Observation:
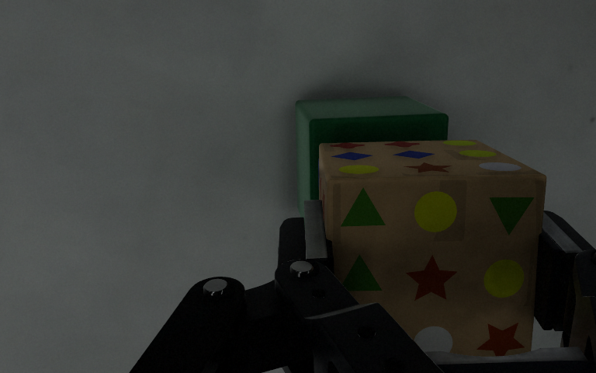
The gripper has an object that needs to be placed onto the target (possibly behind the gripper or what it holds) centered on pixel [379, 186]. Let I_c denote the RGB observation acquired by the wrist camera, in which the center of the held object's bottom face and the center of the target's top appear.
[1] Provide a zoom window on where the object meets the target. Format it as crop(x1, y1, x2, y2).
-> crop(200, 23, 550, 373)
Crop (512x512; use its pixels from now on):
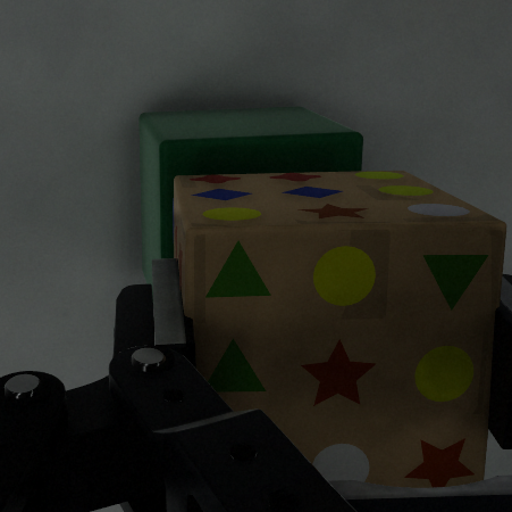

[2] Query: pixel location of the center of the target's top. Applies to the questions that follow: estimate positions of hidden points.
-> [262, 238]

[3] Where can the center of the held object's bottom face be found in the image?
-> [285, 283]

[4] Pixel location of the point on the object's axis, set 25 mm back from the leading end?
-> [307, 319]

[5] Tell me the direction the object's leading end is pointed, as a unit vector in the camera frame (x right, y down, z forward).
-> [0.00, -0.24, 0.97]

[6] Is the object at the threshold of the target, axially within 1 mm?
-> No

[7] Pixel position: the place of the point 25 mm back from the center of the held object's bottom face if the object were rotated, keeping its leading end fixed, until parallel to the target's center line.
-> [319, 325]

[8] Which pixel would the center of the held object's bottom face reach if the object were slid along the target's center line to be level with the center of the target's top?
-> [275, 270]

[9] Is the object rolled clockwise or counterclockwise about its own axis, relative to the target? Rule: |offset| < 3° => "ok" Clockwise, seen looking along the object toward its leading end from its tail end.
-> ok

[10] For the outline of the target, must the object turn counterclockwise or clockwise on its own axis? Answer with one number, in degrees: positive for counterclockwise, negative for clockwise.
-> +1

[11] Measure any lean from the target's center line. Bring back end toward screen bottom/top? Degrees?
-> Toward screen bottom, 3°

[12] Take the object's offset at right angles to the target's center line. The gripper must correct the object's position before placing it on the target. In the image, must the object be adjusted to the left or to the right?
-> To the left

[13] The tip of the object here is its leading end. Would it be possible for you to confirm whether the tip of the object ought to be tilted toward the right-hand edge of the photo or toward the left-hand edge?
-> It ought to be tilted toward the left-hand edge.

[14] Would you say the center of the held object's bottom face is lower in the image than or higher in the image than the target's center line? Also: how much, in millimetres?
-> Lower, 8.5 mm

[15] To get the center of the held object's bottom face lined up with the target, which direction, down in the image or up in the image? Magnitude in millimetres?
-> Up, 8.5 mm
